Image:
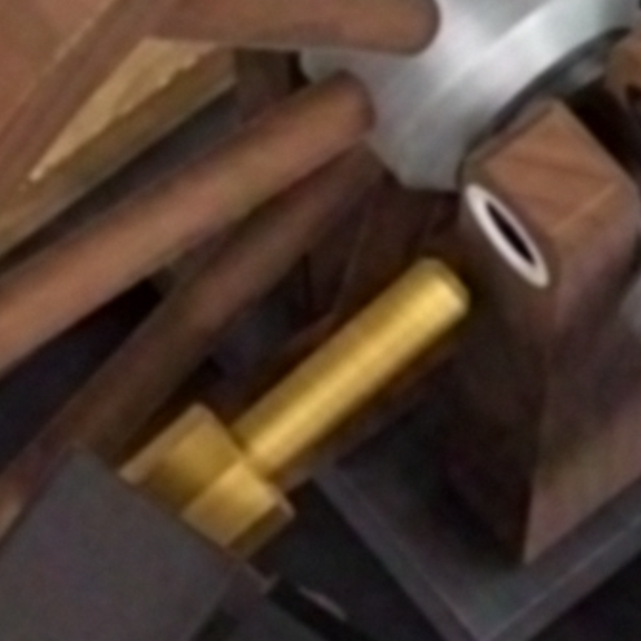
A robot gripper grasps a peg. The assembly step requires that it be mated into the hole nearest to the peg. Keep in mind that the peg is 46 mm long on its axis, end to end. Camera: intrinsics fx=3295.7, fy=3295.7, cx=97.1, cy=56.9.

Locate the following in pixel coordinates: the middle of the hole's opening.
[508, 235]
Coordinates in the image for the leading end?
[453, 277]
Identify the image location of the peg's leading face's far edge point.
[452, 277]
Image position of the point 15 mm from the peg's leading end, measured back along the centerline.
[299, 412]
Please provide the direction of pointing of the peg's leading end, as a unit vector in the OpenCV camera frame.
[0.75, -0.66, 0.00]
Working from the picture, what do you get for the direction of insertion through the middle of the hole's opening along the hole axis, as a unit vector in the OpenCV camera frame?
[0.79, -0.59, 0.15]
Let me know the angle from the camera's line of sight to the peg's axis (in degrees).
88
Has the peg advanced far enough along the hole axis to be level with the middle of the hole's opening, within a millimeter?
No
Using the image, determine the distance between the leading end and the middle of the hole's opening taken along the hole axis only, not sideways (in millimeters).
5
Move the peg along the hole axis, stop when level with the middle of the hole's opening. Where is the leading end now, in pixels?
[508, 235]
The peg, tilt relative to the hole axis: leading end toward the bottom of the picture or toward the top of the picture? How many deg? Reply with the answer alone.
4° up
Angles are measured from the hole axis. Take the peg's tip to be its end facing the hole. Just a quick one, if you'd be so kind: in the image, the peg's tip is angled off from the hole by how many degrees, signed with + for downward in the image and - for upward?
-4°
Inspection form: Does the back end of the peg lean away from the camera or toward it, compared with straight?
The back end leans 9° away from the camera.
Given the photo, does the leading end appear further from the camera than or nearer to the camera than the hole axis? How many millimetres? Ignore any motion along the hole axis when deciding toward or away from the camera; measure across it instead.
0 mm
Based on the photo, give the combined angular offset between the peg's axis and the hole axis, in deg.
10
